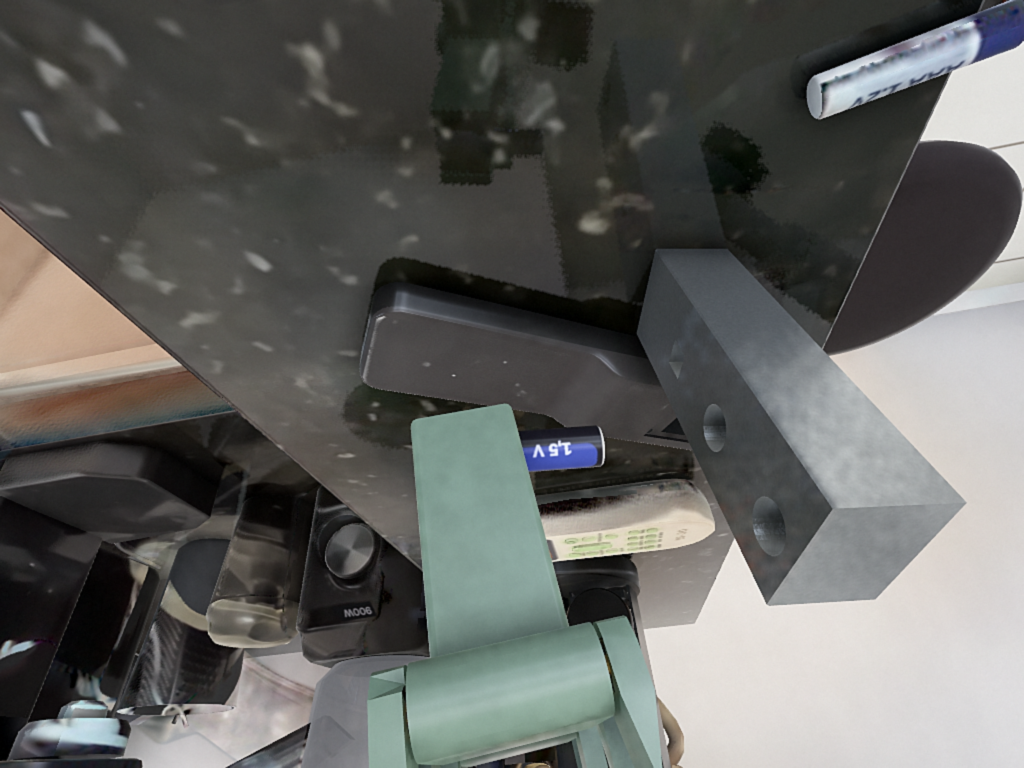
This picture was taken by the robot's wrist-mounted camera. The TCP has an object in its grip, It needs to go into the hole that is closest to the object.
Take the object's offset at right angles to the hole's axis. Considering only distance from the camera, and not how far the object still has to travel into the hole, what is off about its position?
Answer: It is too close to the camera

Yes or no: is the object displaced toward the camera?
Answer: Yes

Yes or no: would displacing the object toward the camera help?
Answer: No

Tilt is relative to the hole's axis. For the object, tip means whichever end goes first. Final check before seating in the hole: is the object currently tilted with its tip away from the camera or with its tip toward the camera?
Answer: It is tilted with its tip 3° toward the camera.

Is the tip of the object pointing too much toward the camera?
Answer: Yes

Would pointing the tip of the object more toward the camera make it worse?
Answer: Yes

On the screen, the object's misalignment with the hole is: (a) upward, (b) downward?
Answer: (b) downward

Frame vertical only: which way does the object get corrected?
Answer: Toward the top

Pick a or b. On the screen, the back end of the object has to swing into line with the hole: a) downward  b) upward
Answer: b

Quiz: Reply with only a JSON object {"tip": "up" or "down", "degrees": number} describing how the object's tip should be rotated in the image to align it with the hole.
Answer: {"tip": "down", "degrees": 2}
